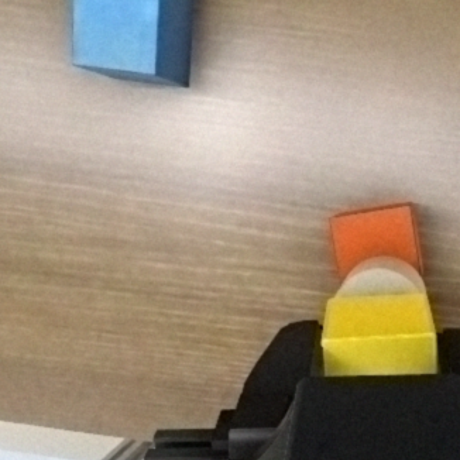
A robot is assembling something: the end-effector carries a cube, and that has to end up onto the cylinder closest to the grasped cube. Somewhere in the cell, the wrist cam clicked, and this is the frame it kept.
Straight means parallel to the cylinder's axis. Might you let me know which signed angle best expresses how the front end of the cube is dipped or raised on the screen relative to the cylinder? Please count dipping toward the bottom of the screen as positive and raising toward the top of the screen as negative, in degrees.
-10°
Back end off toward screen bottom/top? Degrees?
Toward screen bottom, 10°
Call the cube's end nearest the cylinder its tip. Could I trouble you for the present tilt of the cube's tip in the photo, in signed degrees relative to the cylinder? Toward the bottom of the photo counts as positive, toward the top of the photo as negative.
-10°
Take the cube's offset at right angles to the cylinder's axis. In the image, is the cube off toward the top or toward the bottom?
Bottom
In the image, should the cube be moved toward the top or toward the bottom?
Top
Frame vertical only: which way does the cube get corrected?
Toward the top
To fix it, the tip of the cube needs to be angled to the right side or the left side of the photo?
It needs to be angled to the right side.
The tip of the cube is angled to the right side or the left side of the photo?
It is angled to the left side.
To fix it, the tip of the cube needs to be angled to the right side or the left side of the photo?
It needs to be angled to the right side.
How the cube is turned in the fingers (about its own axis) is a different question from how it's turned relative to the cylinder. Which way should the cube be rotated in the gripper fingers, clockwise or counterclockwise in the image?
Clockwise
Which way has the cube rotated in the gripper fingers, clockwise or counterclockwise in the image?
Counterclockwise
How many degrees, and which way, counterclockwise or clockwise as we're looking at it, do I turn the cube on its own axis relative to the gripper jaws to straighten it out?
2 degrees clockwise
